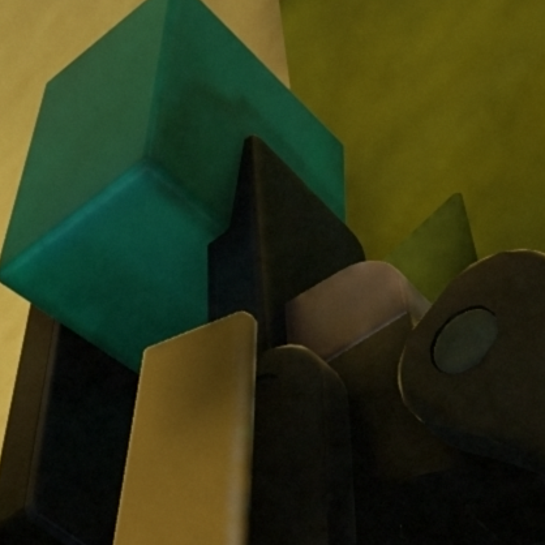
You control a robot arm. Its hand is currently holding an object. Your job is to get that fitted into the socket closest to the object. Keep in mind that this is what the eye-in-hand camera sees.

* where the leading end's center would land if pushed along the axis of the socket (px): (412, 328)
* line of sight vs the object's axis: 54 degrees

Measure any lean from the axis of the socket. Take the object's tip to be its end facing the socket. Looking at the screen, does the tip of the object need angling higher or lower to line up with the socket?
Higher

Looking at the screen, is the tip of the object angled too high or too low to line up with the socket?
Too low
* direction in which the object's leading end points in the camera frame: [0.62, 0.55, 0.56]

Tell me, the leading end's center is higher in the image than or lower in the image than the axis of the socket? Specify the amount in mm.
0.5 mm higher

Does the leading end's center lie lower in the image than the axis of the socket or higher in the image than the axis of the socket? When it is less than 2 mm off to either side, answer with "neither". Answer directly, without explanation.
neither
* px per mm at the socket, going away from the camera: 5.1
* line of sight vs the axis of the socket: 46 degrees
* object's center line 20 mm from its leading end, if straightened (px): (150, 225)

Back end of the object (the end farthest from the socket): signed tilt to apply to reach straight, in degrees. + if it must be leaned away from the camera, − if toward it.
2°

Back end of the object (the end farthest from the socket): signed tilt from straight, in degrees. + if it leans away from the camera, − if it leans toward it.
-2°
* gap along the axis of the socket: 23.9 mm

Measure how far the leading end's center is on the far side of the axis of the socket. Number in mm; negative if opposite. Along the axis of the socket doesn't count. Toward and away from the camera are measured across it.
2.6
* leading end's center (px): (281, 277)
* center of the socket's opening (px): (423, 337)
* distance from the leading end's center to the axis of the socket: 2.7 mm
